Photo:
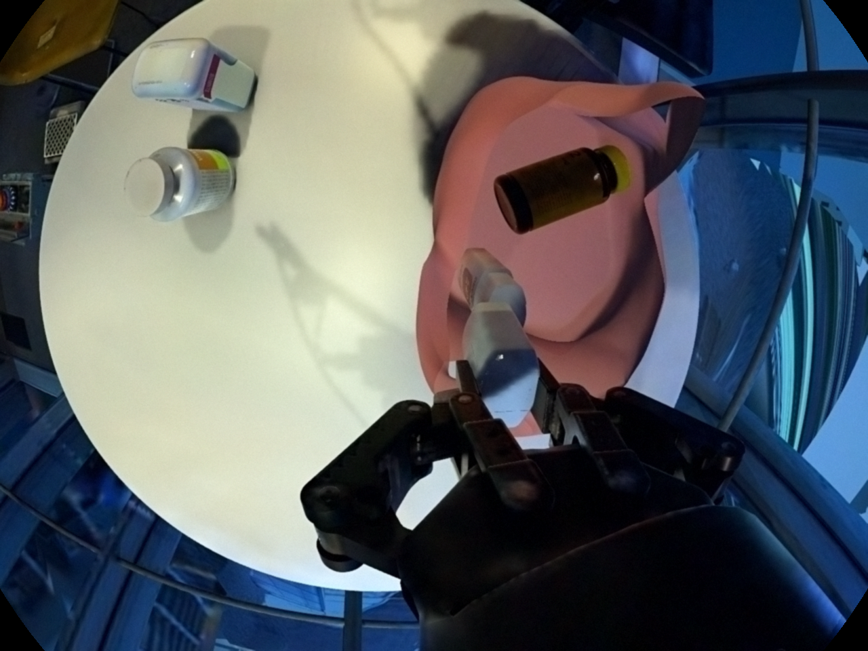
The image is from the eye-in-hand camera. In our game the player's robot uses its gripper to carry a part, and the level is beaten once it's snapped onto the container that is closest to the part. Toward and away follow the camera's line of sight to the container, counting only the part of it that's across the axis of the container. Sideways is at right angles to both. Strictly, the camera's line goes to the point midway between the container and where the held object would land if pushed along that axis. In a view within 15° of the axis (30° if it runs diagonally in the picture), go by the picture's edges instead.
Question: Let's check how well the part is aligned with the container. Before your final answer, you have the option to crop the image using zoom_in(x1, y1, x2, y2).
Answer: zoom_in(360, 220, 550, 410)
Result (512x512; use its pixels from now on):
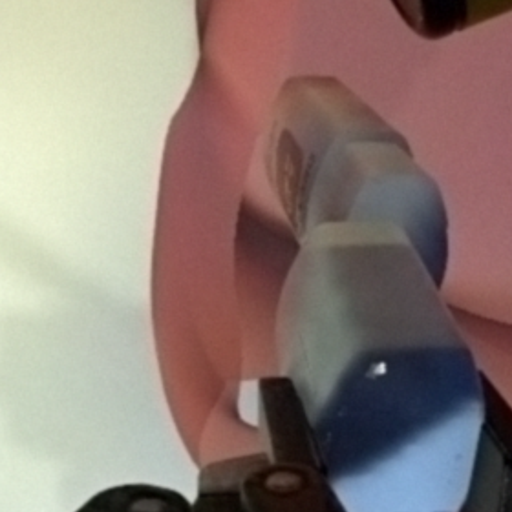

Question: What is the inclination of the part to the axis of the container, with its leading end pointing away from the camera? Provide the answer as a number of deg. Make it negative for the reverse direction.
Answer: -3

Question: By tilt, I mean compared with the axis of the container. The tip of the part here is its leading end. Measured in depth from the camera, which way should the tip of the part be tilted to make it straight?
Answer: Away from the camera

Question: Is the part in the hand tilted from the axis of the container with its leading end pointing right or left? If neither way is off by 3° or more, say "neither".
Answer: right

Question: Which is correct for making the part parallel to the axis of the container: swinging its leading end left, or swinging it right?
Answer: left

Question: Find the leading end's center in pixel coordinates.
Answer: [348, 323]

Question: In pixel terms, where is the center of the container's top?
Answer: [393, 261]

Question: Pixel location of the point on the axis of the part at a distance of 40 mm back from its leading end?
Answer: [390, 450]

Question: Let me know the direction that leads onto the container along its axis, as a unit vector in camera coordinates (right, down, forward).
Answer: [-0.08, -0.40, 0.91]

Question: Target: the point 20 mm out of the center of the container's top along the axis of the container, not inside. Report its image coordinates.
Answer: [419, 299]

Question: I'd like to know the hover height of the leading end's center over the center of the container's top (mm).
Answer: 21.2 mm

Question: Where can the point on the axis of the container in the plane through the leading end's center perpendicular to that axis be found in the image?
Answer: [421, 302]

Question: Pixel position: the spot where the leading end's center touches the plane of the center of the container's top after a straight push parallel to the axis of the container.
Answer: [326, 281]
